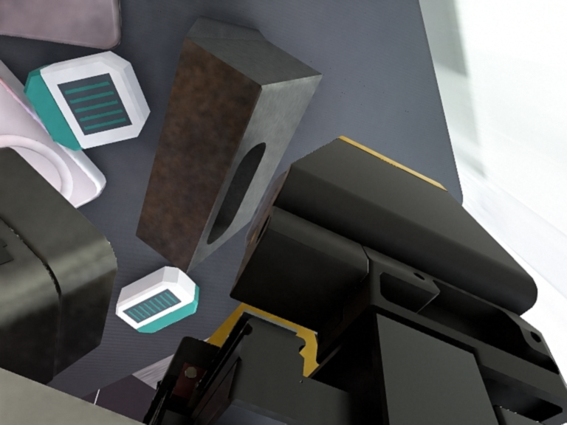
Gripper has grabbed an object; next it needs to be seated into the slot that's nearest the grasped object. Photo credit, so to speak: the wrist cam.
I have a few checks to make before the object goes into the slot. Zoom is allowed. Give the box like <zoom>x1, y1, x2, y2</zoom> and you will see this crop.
<zoom>90, 100, 320, 330</zoom>
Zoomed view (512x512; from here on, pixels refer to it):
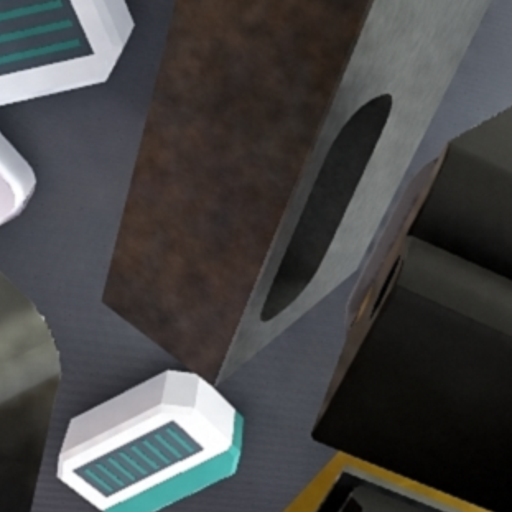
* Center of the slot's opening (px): (324, 215)
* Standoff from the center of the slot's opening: 11.9 mm

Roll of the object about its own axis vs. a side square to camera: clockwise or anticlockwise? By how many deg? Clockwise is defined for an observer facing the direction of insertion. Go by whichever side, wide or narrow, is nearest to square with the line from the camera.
36° anticlockwise

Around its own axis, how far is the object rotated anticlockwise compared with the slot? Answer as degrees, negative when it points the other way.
+1

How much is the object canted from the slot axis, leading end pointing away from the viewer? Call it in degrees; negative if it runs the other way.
+2

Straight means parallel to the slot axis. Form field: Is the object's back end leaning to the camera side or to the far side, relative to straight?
The back end leans 2° to the camera side.
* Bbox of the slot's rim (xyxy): [261, 93, 392, 320]
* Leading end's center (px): (384, 236)
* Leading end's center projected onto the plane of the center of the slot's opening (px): (336, 202)

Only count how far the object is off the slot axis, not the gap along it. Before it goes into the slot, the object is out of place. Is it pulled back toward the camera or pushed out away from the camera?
Pushed out

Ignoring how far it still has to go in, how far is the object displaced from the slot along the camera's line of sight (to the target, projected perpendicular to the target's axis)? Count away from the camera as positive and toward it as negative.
+1.9 mm

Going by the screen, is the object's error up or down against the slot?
The error is up on the screen.

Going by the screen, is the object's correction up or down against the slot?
The correction is down on the screen.
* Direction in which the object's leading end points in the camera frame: [-0.80, -0.58, 0.17]

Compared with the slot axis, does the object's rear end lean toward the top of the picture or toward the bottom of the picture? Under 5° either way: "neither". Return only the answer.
neither
